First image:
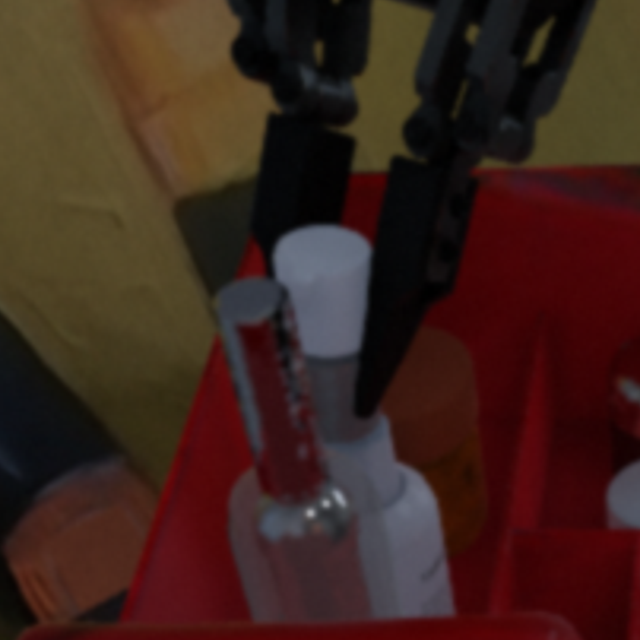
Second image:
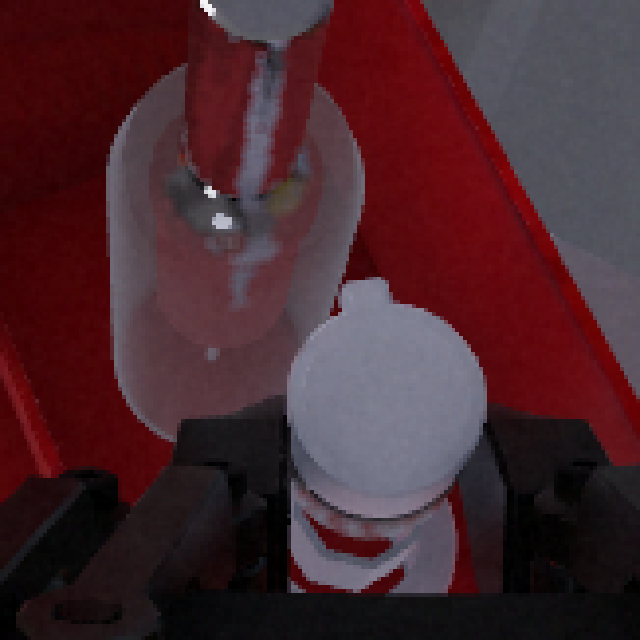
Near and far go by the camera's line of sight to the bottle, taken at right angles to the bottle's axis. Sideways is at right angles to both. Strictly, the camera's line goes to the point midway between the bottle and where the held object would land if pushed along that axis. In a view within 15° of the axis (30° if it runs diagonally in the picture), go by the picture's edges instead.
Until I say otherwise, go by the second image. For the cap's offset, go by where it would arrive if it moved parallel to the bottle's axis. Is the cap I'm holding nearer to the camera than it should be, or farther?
It's farther than it should be.

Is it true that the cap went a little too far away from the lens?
Yes

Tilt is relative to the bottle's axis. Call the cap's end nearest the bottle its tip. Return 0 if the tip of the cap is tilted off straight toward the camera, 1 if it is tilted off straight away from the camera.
1
